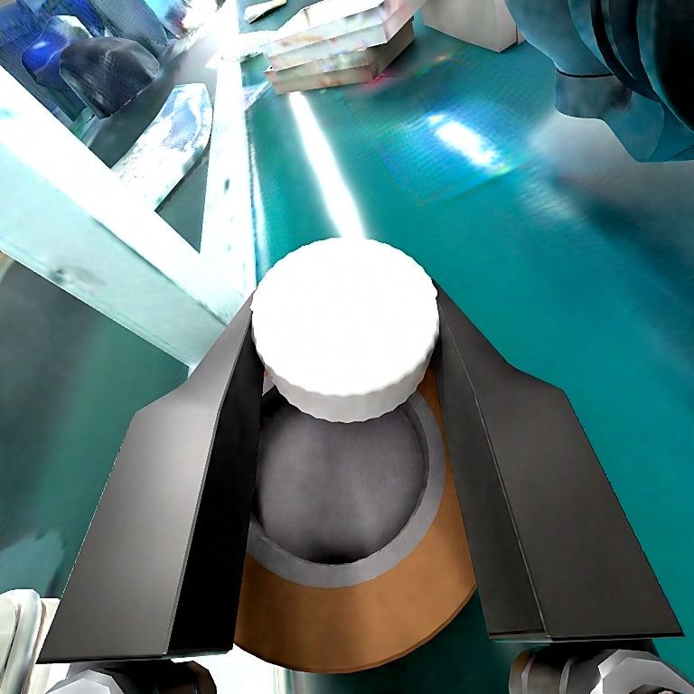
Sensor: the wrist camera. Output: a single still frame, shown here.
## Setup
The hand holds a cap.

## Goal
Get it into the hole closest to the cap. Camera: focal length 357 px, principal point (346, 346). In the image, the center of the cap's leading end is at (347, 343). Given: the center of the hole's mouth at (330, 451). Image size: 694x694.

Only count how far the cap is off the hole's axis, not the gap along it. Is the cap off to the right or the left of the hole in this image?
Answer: The right
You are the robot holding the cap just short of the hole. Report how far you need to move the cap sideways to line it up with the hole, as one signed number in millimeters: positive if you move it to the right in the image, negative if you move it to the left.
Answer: -7.0 mm
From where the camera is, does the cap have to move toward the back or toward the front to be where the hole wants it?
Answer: front
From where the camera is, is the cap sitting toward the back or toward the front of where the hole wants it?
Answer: back
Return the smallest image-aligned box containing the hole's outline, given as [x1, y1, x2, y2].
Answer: [234, 364, 428, 566]
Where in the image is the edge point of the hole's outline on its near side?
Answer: (344, 564)
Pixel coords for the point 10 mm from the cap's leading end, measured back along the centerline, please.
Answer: (345, 319)
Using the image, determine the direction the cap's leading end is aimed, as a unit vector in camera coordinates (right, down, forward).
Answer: [0.04, 0.49, 0.87]
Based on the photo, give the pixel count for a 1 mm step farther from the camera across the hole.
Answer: 4.6
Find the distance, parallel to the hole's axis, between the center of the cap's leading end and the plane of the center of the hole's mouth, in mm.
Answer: Hard to tell from nearly end-on: roughly 5 to 16 mm. A side view would settle it.
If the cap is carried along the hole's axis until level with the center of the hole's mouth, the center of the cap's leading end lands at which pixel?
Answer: (348, 363)
